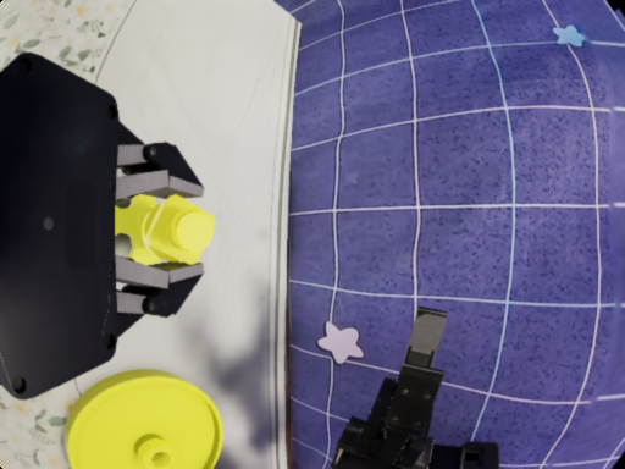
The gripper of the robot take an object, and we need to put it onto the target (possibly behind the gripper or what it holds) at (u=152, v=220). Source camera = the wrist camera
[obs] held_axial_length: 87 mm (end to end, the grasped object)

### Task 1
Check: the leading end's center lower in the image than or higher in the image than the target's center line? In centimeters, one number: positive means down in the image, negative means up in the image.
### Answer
1.03
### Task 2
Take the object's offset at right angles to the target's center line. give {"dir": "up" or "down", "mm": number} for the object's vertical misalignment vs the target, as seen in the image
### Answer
{"dir": "down", "mm": 10.3}
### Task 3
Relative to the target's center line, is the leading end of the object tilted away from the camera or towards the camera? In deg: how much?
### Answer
Away, 15°
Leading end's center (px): (166, 231)
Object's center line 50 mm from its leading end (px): (178, 230)
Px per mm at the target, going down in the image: 1.1
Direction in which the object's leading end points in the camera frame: [-0.64, 0.00, 0.77]
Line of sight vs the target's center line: 21°
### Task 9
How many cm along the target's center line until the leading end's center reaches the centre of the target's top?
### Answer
Can't tell exactly at this size: roughly 1.80 to 4.40 cm. A closer look would settle it.
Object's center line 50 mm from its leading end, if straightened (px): (197, 229)
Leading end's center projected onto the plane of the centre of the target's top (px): (152, 231)
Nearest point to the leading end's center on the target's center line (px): (166, 218)
